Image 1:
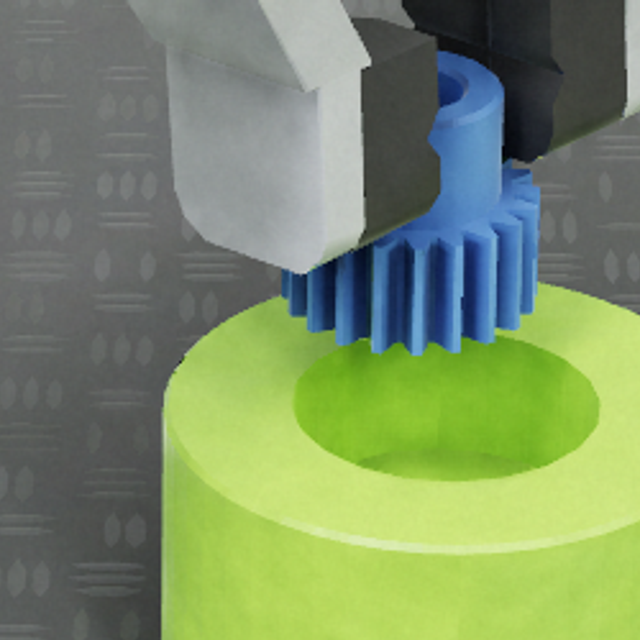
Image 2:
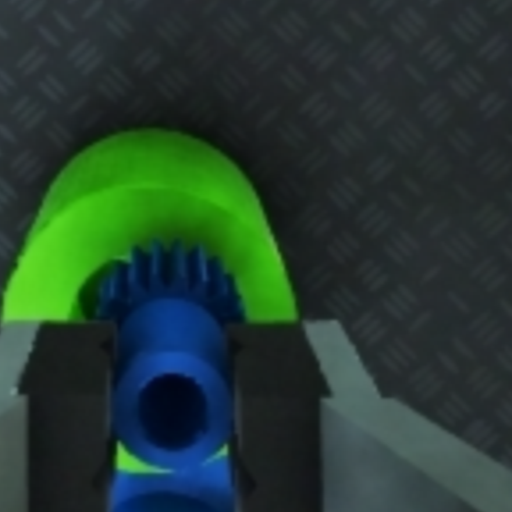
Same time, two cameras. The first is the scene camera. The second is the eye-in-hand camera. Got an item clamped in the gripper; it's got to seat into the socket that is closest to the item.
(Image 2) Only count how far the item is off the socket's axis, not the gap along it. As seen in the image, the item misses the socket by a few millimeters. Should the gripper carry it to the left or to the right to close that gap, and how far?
To the left, 3.3 mm
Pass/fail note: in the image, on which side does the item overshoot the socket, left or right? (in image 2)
Right
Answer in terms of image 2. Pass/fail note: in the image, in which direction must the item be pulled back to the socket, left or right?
Left
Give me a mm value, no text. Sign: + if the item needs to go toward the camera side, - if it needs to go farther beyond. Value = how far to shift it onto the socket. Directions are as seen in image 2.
-7.8
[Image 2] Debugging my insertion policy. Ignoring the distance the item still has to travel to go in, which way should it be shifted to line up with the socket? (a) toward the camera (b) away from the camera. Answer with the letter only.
b
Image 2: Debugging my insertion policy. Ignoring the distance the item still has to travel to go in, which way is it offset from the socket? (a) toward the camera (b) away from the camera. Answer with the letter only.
a
